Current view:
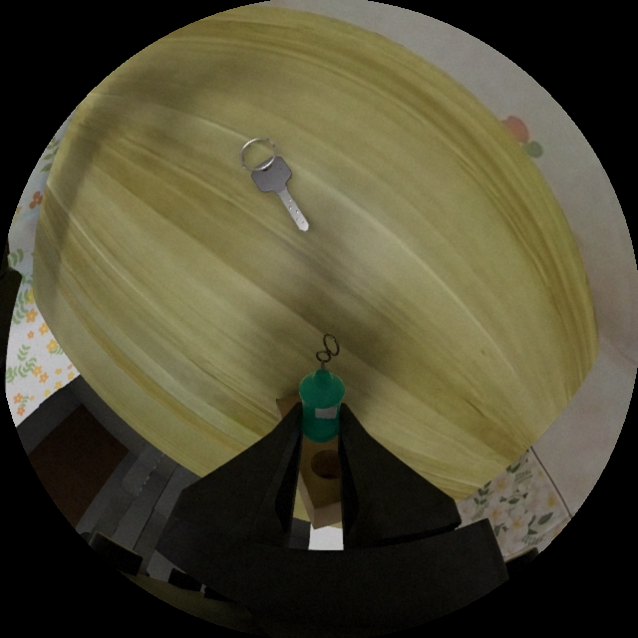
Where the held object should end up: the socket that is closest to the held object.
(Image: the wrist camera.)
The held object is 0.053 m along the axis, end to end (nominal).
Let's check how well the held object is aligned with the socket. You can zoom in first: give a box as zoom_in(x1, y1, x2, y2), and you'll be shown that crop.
zoom_in(150, 280, 420, 550)
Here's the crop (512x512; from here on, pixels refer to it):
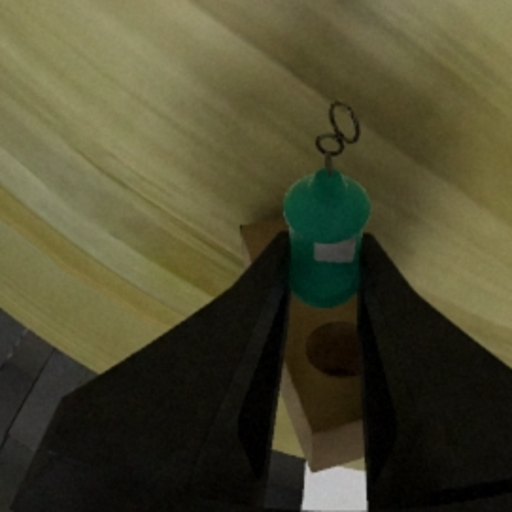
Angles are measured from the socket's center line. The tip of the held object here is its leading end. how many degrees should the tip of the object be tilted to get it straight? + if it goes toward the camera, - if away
+15°
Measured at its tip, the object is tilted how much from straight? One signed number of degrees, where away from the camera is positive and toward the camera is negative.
+15°
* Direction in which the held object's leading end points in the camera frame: [-0.01, 0.83, 0.55]
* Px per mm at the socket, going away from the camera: 2.5
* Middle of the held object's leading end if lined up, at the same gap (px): (349, 276)
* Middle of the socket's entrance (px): (342, 348)
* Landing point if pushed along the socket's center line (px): (320, 349)
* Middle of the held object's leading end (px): (324, 277)
